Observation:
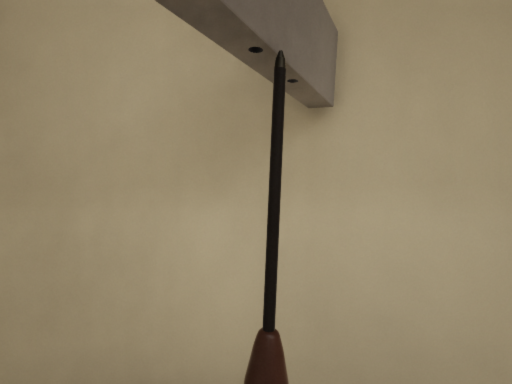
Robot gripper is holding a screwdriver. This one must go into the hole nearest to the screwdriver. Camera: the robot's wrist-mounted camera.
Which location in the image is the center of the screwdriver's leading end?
(280, 51)
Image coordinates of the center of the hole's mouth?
(255, 49)
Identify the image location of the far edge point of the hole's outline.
(255, 52)
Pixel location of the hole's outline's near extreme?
(255, 46)
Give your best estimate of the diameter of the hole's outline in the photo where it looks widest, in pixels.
15 px
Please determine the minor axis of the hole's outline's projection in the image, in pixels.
6 px
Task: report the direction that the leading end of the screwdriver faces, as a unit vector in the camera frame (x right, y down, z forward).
[0.05, -1.00, 0.02]
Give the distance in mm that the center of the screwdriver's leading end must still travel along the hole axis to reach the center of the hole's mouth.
1.0 mm
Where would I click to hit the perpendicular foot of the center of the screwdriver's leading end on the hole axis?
(255, 52)
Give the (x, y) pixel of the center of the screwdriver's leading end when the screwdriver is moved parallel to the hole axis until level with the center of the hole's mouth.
(280, 48)
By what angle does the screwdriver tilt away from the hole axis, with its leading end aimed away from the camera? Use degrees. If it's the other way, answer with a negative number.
5
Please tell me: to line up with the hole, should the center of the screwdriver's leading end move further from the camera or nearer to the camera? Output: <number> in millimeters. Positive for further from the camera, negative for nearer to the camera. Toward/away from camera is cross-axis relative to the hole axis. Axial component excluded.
2.2
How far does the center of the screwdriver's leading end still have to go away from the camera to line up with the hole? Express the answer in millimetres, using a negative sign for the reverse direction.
2.2
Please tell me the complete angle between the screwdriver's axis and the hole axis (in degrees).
5 degrees
